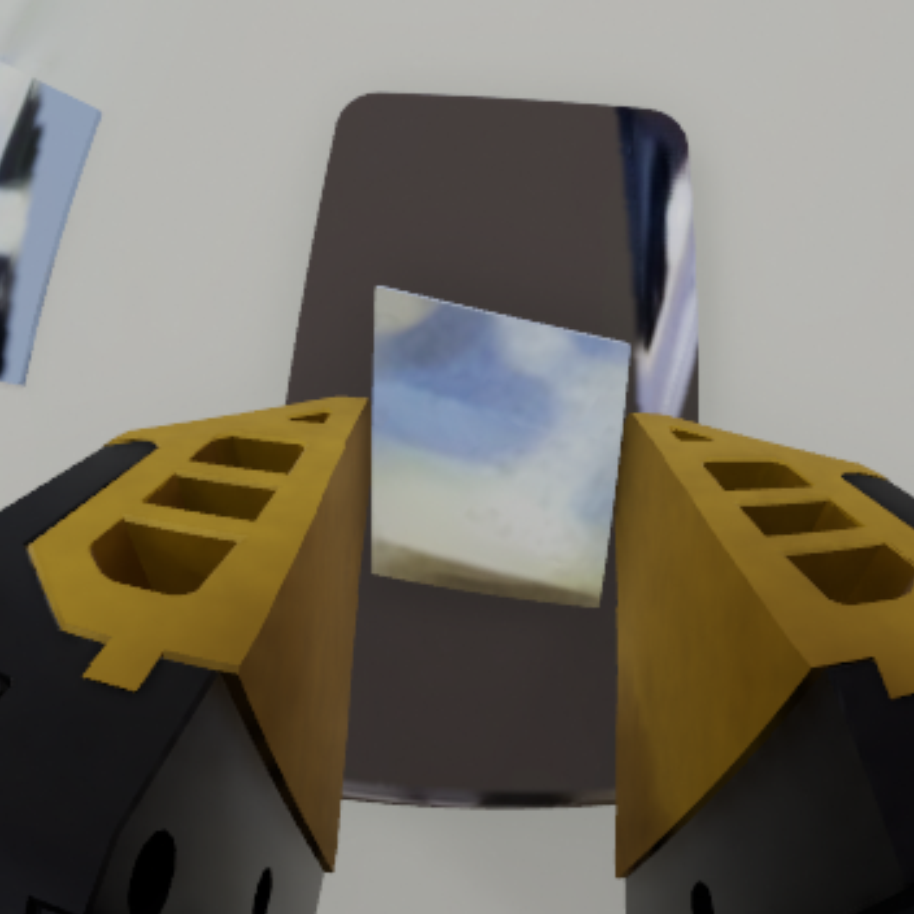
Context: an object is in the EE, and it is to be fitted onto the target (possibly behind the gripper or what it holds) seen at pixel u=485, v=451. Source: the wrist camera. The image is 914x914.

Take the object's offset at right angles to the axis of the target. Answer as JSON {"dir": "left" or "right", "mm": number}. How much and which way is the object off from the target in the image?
{"dir": "right", "mm": 1.1}
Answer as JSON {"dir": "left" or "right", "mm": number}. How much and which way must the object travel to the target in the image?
{"dir": "left", "mm": 1.1}
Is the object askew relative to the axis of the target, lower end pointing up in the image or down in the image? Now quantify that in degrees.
up, 18°
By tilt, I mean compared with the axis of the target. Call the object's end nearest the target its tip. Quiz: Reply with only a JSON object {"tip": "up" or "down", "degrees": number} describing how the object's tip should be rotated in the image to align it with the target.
{"tip": "down", "degrees": 18}
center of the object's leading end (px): (492, 453)
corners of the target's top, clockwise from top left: (326, 87), (693, 107), (667, 819), (246, 783)
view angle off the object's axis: 17°
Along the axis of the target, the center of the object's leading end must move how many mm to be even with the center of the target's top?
Hard to tell when looking along the axis: about 4 to 16 mm. A side view would settle it.
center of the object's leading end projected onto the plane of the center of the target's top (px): (492, 455)
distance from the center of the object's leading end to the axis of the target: 1.2 mm
